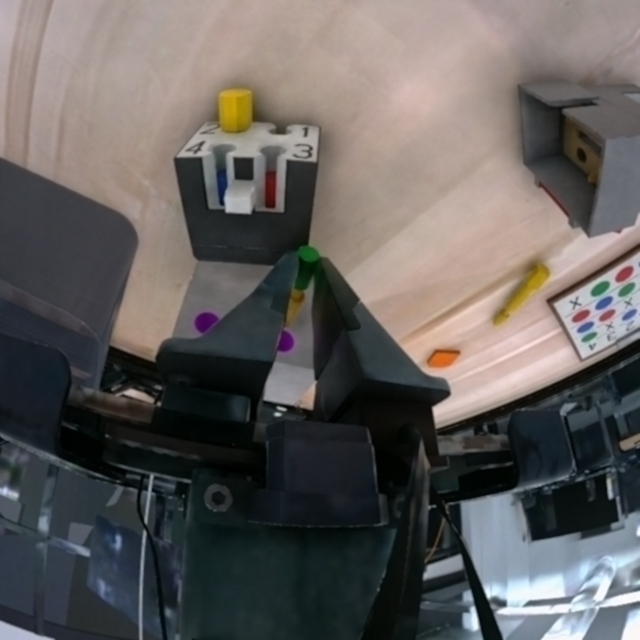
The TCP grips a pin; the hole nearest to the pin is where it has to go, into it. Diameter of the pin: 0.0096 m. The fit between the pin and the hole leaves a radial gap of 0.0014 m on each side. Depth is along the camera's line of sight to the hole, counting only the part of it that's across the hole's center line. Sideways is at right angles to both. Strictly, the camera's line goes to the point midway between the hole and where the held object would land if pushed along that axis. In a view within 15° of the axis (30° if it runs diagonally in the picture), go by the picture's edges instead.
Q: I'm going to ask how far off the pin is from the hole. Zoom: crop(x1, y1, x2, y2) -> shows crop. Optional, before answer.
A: crop(230, 270, 330, 370)
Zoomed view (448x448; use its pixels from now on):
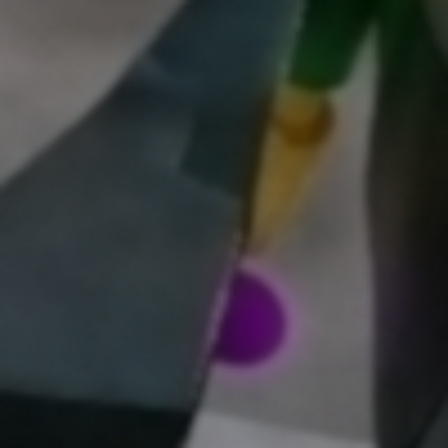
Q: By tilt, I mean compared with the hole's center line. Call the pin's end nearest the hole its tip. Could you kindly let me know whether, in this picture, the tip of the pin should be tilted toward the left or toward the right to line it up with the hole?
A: The tip should be tilted toward the left.
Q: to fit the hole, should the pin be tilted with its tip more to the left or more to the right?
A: left
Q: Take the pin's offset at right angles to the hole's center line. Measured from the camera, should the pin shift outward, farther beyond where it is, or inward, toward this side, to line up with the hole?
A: Inward
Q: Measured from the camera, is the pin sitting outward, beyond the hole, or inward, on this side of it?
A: Outward
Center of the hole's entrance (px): [232, 316]
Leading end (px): [251, 251]
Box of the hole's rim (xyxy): [182, 271, 281, 362]
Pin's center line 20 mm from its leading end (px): [281, 153]
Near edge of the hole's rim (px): [211, 354]
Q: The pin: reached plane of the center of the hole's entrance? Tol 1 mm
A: Yes
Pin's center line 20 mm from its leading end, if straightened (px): [301, 159]
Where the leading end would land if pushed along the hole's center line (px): [249, 254]
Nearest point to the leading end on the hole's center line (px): [234, 312]
